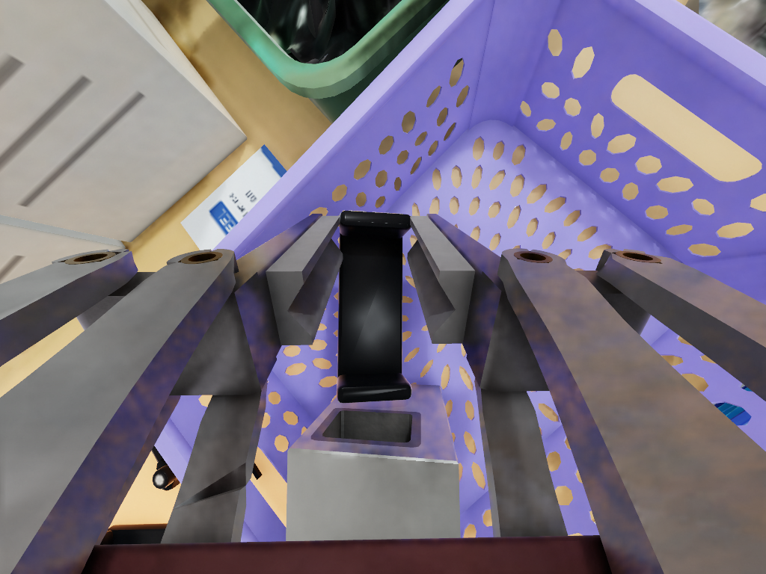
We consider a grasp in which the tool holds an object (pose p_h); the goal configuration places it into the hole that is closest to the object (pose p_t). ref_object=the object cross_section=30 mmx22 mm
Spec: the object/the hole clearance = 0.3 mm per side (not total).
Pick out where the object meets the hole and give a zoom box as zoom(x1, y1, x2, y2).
zoom(190, 140, 540, 490)
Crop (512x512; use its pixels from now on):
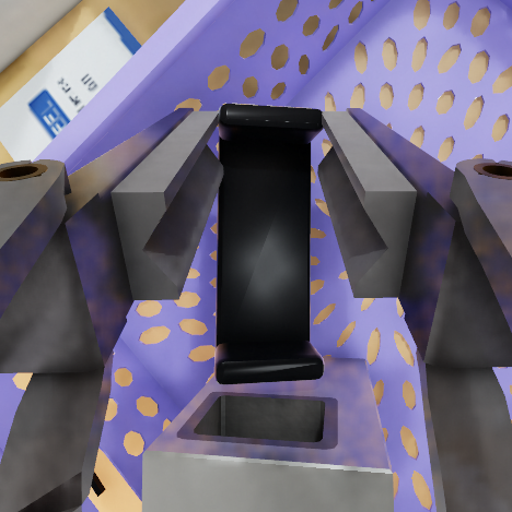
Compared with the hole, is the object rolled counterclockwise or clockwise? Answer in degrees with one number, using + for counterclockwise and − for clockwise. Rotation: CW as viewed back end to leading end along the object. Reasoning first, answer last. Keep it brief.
Across its leading end, its midline runs from (214, 373) to (315, 367)
Matched to the hole, that would run from (217, 367) to (317, 373)
So it's rolled about 17° counterclockwise
Answer: 17
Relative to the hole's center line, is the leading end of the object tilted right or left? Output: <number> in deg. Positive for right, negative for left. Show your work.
Leading end at (266, 370)
50 mm back along its center line: (267, 200)
If it were straight, that would be at (266, 201)
The difference has a component of 1.9 px right
At about 3.32 px/mm, that's 1.9 / 3.32 = 0.6 mm
Its back end leans asin(0.6 / 50) = 1° that way, so its leading end points left
Answer: -1
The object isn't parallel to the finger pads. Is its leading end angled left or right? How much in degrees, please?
Left, 1 degree
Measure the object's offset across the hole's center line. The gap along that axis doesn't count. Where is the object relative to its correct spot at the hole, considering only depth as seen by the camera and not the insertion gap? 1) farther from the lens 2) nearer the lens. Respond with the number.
1
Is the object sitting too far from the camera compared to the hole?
Yes
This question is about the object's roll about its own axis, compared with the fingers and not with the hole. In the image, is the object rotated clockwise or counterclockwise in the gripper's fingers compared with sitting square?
counterclockwise
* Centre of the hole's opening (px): (264, 415)
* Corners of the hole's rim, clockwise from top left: (220, 395), (325, 400), (322, 443), (190, 433)
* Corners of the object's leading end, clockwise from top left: (215, 360), (307, 356), (325, 381), (214, 388)
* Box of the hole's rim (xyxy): [190, 395, 325, 443]
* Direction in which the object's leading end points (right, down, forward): [-0.01, 1.00, -0.05]
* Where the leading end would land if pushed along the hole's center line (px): (266, 394)
